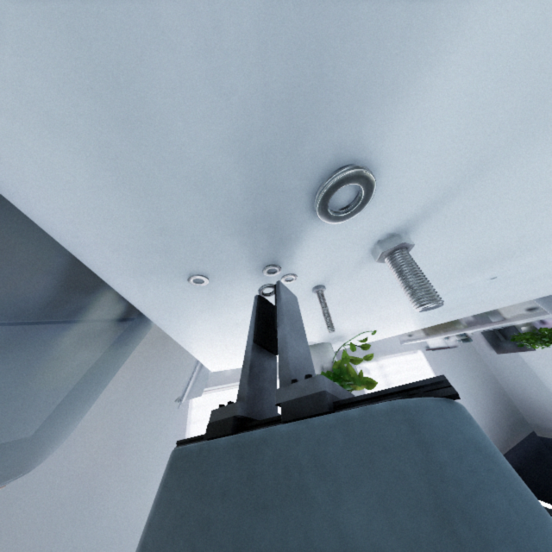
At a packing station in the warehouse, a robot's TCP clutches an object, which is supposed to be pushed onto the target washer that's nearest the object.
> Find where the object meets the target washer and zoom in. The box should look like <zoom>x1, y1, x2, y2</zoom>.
<zoom>210, 230, 310, 330</zoom>
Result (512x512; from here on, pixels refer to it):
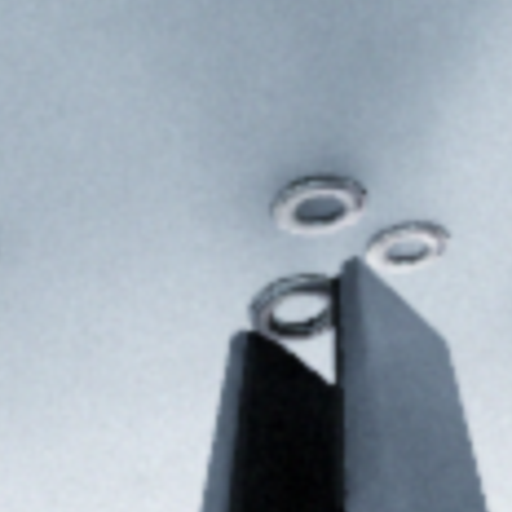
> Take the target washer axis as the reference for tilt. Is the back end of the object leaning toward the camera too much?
Yes
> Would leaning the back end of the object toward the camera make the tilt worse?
Yes
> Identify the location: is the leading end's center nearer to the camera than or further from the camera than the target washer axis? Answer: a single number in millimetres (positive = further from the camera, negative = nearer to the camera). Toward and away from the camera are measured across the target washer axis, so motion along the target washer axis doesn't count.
3.8
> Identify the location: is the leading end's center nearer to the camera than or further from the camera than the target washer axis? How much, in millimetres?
further, 3.8 mm
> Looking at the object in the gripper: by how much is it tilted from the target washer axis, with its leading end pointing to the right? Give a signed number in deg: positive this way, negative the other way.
-3
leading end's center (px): (298, 305)
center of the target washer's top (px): (320, 210)
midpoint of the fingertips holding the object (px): (339, 340)
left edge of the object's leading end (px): (248, 314)
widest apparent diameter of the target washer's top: 98 px
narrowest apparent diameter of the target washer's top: 52 px
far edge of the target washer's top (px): (322, 235)
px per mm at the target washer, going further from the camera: 2.7
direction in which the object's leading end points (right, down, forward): [-0.18, -0.74, 0.65]
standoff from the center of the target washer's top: 18.5 mm
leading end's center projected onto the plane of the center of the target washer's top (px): (288, 224)
